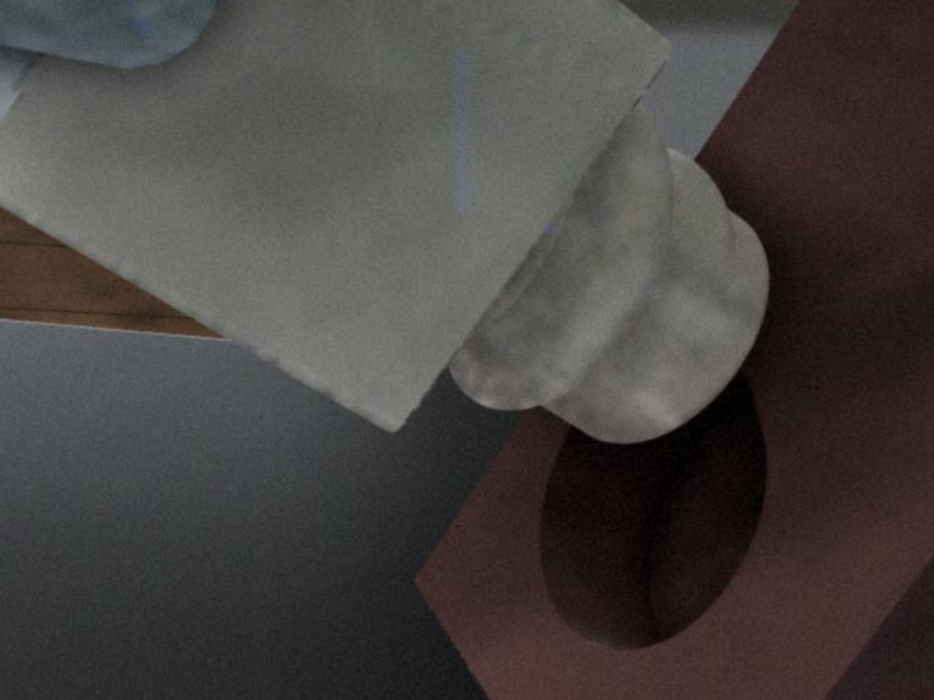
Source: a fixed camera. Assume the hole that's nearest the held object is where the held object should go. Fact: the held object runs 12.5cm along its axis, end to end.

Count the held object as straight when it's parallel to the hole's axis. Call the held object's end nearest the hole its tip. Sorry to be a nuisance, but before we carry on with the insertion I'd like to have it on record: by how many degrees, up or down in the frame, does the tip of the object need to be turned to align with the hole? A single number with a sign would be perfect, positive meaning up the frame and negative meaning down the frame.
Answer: +7°
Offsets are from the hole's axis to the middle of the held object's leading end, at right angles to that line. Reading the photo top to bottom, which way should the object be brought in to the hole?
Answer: Toward the bottom
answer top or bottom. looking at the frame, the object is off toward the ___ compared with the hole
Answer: top
